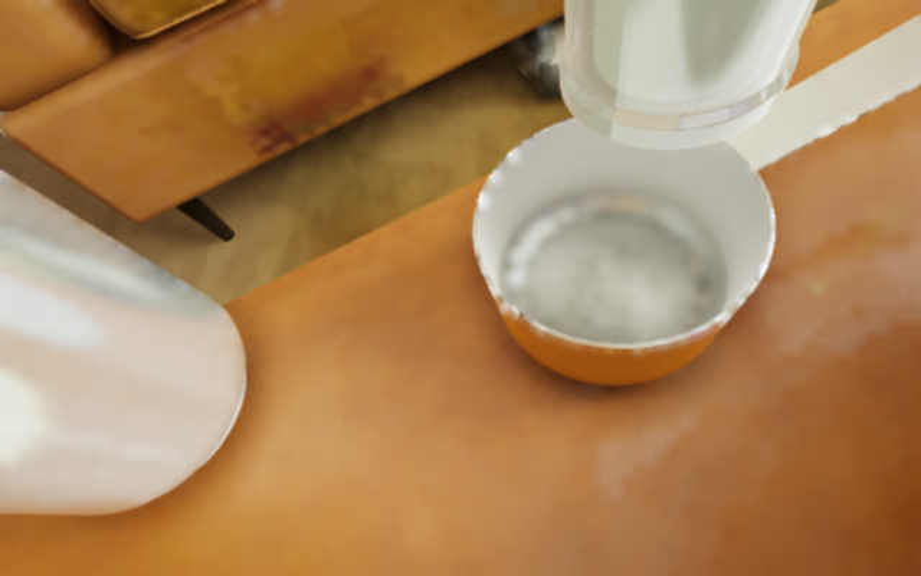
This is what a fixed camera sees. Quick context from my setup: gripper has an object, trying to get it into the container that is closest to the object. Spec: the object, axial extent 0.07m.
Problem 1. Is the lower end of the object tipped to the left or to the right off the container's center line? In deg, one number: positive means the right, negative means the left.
0
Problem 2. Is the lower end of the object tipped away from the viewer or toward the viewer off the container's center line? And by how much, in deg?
0 degrees
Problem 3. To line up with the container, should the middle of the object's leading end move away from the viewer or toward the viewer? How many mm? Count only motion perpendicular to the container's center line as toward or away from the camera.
12.8 mm toward
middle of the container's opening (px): (611, 213)
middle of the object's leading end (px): (666, 72)
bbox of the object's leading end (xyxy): [560, 6, 786, 151]
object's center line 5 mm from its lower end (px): (672, 43)
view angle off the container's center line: 36 degrees
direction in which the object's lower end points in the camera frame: [0.22, 0.46, 0.86]
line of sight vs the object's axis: 51 degrees
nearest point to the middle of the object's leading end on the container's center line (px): (620, 131)
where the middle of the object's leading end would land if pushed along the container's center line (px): (649, 162)
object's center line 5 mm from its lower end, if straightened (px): (672, 43)
